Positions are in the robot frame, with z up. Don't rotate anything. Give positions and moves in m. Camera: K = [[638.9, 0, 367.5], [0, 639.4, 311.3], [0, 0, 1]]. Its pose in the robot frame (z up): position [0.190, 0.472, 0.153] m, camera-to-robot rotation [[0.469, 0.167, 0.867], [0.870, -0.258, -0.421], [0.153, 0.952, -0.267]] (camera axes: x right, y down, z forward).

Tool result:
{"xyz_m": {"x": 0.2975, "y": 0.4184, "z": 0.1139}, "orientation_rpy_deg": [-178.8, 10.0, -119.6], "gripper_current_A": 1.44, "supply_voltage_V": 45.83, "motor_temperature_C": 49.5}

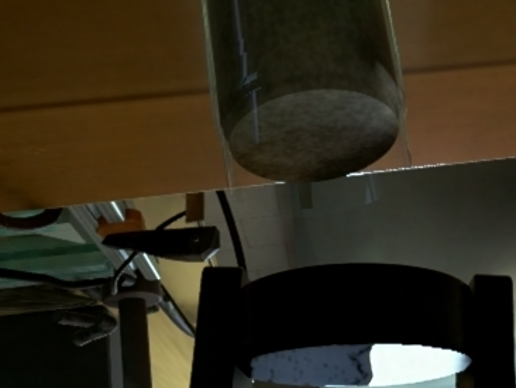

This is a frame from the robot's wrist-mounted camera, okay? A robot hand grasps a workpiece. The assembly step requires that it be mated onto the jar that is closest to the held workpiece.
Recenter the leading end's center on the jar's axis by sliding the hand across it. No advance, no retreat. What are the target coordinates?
{"x": 0.3020, "y": 0.4129, "z": 0.1139}
